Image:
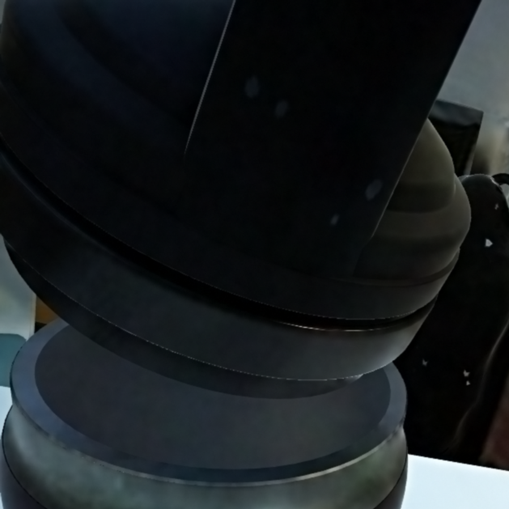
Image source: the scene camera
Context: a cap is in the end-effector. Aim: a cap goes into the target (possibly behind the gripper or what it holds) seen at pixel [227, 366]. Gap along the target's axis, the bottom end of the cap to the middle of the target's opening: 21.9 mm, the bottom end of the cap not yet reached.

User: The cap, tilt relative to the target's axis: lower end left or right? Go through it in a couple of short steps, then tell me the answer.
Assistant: Lower end at (218, 266)
30 mm back along its center line: (272, 118)
If it were straight, that would be at (226, 94)
The difference has a component of 46.9 px right
At about 6.37 px/mm, that's 46.9 / 6.37 = 7.4 mm
Its top leans asin(7.4 / 30) = 14° that way, so its lower end points left
Answer: left

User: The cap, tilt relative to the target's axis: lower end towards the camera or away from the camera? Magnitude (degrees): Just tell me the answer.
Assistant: away, 12°

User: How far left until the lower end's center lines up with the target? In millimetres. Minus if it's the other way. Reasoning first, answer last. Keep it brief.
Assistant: Lower end at (218, 266), target at (227, 366)
Gap along the axis ≈ 21.9 mm
Pushed straight in, it lands at (213, 366)
Its miss has a component of 14.4 px left
Scale that way ≈ 4.99 px/mm
Offset = 14.4 / 4.99 = 2.9 mm
Answer: -2.9

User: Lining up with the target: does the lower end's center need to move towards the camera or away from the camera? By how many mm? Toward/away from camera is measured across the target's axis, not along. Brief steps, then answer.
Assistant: Lower end at (218, 266), target at (227, 366)
Gap along the axis ≈ 21.9 mm
Pushed straight in, it lands at (213, 366)
Its miss has a component of 0.8 px towards the camera
Scale that way ≈ 2.33 px/mm
Offset = 0.8 / 2.33 = 0.3 mm
Answer: away, 0.3 mm

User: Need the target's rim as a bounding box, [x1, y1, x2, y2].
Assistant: [35, 297, 391, 469]
